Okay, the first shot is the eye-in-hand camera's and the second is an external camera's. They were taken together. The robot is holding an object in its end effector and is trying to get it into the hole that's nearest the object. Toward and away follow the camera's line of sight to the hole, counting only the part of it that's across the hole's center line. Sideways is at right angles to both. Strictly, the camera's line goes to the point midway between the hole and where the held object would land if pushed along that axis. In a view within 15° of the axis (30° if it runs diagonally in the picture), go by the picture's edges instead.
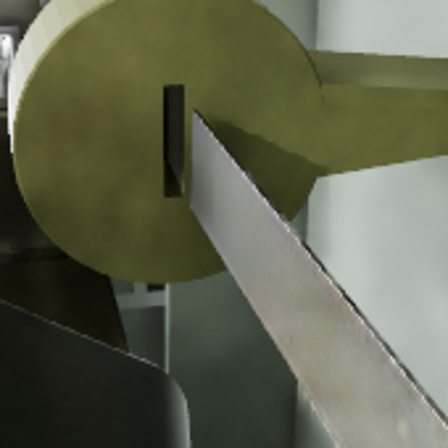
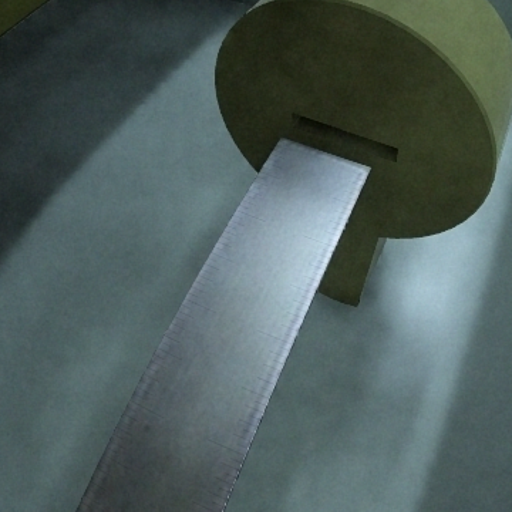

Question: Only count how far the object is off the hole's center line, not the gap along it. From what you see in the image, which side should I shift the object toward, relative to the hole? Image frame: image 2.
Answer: The right

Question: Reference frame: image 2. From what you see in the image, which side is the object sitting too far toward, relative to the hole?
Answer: The left

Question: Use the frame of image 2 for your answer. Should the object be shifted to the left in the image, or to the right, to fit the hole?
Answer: It should be shifted to the right.

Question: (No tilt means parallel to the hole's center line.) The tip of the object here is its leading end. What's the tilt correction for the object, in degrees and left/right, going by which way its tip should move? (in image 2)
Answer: 3° right

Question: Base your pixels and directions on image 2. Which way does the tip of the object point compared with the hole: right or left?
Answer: Left

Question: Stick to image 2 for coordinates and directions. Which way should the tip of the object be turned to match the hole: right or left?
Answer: Right

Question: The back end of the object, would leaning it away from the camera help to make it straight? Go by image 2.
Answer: No

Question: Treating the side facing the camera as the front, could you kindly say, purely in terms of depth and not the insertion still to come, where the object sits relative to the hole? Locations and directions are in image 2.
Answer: Behind it
